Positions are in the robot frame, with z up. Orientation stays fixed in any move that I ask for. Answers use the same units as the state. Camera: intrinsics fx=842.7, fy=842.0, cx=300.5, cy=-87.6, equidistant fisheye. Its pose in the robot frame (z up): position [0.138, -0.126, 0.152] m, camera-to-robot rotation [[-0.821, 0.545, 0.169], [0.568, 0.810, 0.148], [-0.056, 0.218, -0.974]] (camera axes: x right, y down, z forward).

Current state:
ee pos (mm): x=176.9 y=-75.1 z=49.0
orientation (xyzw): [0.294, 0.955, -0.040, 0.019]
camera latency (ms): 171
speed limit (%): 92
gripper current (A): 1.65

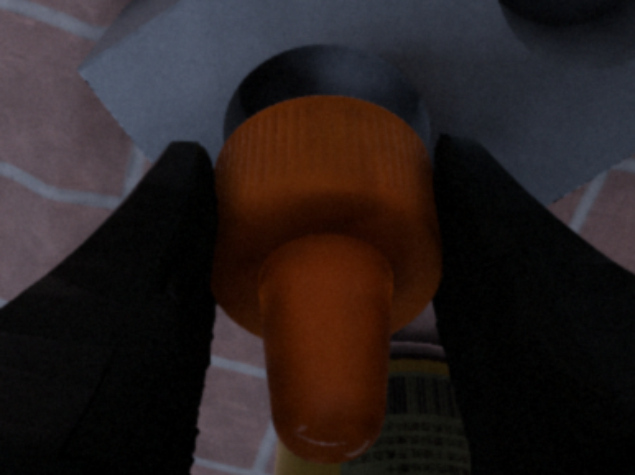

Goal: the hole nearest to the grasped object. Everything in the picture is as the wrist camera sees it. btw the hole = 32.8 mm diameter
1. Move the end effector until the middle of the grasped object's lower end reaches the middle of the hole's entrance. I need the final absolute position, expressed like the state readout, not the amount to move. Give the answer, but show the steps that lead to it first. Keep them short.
Now at x=176.9 y=-75.1 z=49.0
Move by x=0.1 y=0.2 z=-14.0
x: 176.9 + 0.1 = 177.0
y: -75.1 + 0.2 = -74.9
z: 49.0 - 14.0 = 35.0
So: x=177.0 y=-74.9 z=35.0
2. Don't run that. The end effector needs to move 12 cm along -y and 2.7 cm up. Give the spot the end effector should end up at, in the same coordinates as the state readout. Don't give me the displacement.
x=176.9 y=-195.1 z=76.0
